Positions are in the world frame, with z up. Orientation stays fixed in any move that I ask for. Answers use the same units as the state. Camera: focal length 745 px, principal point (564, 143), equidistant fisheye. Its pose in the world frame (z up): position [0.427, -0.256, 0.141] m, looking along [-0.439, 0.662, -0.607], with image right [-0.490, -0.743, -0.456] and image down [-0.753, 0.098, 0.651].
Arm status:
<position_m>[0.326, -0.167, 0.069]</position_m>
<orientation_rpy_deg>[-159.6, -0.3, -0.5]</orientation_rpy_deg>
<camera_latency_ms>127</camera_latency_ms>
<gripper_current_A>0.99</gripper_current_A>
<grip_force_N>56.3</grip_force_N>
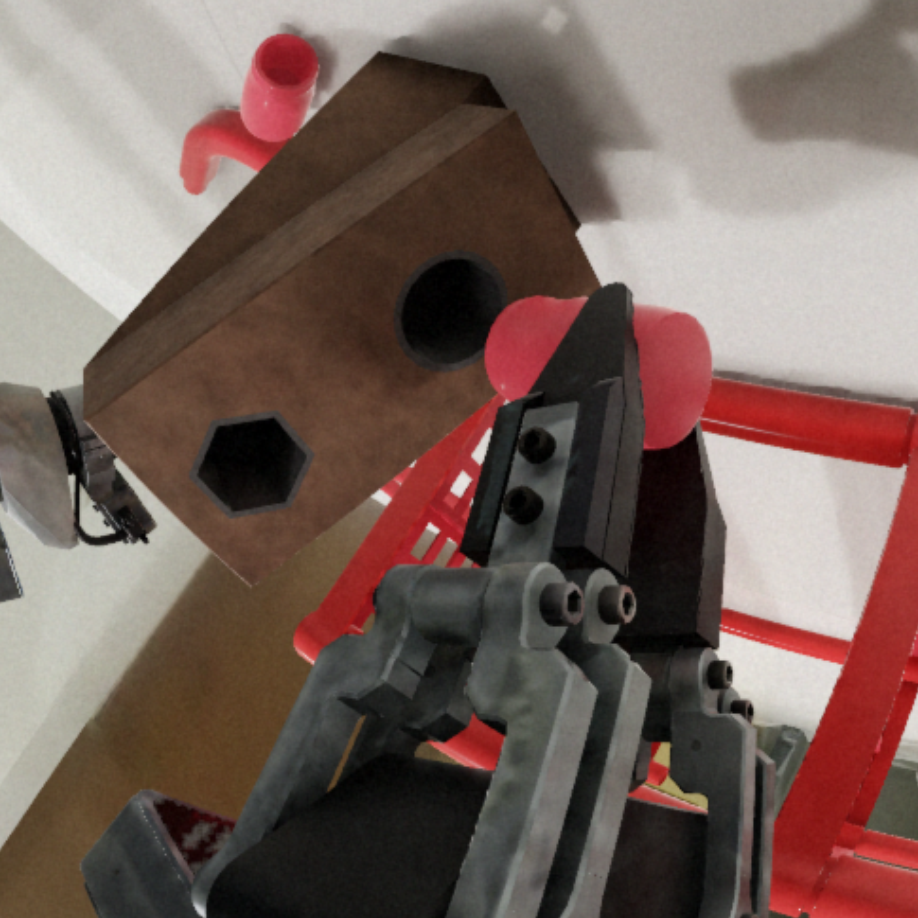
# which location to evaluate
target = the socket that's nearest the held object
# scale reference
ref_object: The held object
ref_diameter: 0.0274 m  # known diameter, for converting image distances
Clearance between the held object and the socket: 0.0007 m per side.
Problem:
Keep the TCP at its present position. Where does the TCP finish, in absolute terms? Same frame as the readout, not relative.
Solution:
[0.326, -0.167, 0.069]
